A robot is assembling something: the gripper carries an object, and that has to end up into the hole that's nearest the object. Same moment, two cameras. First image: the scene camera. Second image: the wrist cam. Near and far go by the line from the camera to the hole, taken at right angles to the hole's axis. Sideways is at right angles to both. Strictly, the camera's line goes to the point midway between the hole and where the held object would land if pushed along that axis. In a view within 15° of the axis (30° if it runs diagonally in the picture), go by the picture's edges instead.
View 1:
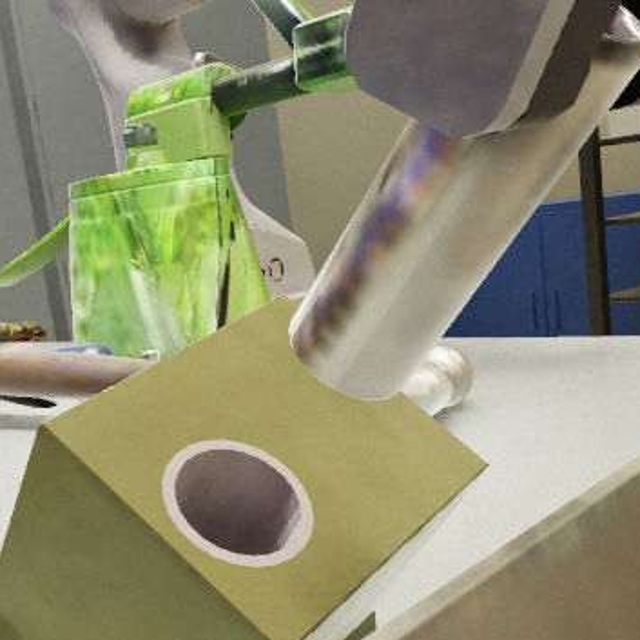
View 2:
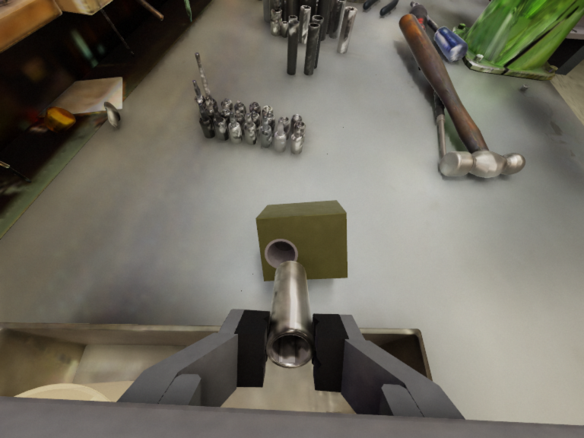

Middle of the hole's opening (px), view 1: (239, 500)
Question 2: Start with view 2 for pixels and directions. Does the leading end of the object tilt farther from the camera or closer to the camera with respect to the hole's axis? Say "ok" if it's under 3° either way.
ok
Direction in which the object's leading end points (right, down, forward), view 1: [-0.39, 0.64, 0.67]
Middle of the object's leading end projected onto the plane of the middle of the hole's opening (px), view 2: (293, 254)
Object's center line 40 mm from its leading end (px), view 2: (290, 328)
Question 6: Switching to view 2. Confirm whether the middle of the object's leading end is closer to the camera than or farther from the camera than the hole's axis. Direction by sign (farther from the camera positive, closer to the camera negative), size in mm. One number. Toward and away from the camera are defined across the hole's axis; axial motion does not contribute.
-2
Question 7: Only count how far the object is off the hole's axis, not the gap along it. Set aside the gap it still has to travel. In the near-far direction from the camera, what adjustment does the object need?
Move it farther from the camera.
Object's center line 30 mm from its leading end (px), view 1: (472, 164)
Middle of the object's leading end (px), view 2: (290, 273)
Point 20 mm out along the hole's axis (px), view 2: (277, 268)
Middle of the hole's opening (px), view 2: (281, 254)
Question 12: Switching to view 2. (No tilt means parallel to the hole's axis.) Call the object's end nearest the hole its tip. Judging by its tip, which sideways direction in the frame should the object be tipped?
Right
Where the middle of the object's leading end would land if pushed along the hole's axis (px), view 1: (275, 478)
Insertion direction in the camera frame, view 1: [-0.33, 0.63, 0.70]
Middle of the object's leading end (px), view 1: (346, 355)
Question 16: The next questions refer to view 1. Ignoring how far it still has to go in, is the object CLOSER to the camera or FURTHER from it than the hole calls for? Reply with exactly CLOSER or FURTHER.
FURTHER
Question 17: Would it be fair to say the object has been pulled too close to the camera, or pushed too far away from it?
pushed
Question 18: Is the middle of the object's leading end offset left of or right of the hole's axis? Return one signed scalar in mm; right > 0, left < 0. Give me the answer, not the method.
+3
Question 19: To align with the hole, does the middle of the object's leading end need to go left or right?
Left
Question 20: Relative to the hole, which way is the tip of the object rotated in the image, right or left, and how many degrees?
Left, 3 degrees
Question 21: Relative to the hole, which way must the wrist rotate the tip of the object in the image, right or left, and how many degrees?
Right, 3 degrees
